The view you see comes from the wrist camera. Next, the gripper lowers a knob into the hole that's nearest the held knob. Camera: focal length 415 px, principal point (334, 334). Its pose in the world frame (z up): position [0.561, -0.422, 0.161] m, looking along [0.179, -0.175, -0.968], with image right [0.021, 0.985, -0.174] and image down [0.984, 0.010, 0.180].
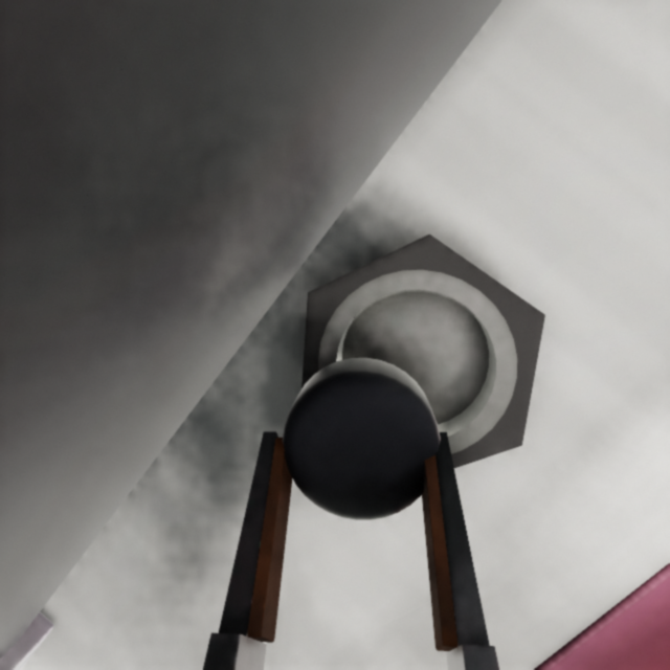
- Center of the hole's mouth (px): (413, 368)
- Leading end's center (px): (361, 424)
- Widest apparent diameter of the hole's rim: 160 px
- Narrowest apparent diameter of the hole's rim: 152 px
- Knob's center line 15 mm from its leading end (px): (360, 445)
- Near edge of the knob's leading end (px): (371, 357)
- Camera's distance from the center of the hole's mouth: 13.4 cm
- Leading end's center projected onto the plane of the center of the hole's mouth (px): (364, 415)
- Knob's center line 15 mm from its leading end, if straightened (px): (355, 445)
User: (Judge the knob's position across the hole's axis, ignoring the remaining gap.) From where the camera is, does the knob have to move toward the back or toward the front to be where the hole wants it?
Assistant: front
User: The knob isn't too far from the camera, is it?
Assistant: Yes, it is.
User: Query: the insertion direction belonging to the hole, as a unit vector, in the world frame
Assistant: [0.00, 0.00, -1.00]
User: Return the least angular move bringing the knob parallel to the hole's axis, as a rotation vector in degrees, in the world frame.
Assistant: [5, -1, 0]
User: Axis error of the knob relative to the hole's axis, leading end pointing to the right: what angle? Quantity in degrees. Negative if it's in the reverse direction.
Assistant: -5
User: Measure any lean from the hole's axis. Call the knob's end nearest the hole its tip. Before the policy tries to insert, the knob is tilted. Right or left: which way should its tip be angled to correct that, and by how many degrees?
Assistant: Right, 5 degrees
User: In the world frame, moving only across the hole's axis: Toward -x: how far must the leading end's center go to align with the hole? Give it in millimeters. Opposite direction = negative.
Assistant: 16.5
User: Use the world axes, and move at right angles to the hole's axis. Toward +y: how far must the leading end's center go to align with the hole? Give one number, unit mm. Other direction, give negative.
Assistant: 15.9
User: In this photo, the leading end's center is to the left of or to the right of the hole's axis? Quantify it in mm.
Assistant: 13.3 mm left
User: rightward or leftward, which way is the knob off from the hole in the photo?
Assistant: leftward
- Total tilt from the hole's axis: 5 degrees
